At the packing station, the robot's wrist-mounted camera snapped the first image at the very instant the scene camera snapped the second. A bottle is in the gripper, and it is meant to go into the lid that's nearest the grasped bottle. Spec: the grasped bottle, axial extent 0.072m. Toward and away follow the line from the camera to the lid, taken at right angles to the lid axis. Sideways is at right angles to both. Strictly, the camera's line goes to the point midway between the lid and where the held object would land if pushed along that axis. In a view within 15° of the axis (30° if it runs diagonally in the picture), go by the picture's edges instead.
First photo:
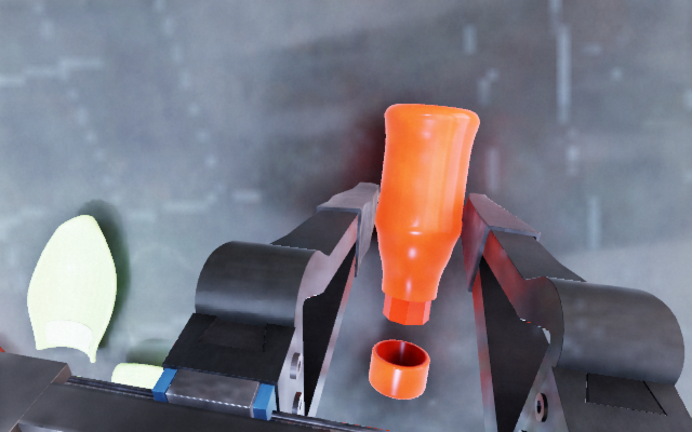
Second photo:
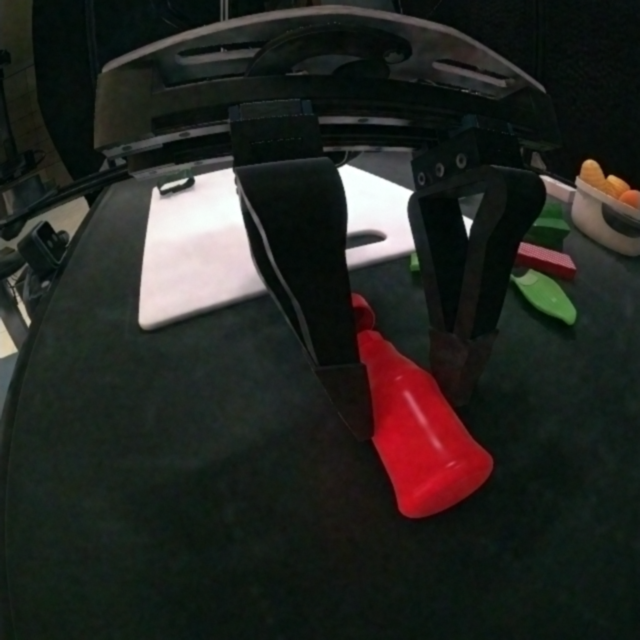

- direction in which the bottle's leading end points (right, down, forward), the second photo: [-0.26, -0.54, 0.80]
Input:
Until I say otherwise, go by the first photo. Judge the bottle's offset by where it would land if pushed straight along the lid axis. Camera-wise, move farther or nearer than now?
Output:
Nearer
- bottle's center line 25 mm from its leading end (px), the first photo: (414, 247)
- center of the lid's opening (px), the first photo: (401, 353)
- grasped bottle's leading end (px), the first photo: (405, 316)
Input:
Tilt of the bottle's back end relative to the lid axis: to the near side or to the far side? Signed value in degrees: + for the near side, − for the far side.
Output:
-2
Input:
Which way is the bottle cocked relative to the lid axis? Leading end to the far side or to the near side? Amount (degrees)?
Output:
2 degrees to the near side
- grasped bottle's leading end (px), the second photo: (364, 344)
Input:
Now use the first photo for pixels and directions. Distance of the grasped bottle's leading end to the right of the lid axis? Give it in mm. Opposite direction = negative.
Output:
0
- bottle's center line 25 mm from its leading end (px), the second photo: (389, 386)
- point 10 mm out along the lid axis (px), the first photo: (405, 326)
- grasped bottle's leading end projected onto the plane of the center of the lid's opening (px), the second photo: (354, 328)
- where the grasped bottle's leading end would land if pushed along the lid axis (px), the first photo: (400, 350)
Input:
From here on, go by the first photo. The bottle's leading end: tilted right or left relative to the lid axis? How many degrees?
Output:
1 degree right
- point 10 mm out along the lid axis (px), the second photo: (362, 336)
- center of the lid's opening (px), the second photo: (354, 324)
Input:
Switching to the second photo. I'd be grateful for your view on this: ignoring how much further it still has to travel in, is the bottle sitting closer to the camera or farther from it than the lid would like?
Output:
farther
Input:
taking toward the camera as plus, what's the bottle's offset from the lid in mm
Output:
-2 mm
